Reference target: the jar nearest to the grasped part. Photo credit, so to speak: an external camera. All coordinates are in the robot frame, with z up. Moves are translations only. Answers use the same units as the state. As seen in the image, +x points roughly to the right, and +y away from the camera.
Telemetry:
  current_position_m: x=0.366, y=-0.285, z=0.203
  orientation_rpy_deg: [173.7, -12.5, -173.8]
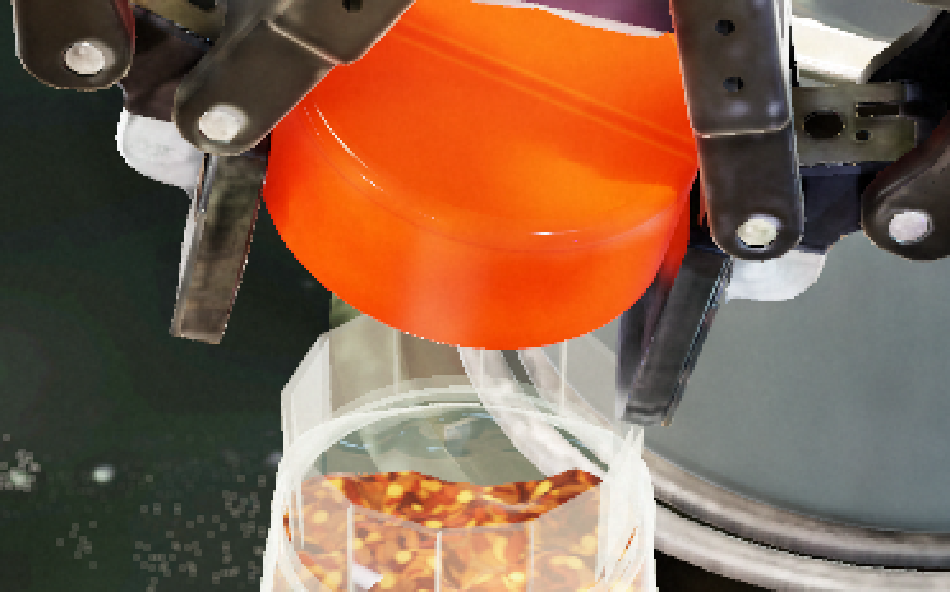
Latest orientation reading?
[173.7, -12.5, -173.8]
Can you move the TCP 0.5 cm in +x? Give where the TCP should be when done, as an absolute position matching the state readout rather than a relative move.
x=0.371, y=-0.285, z=0.203
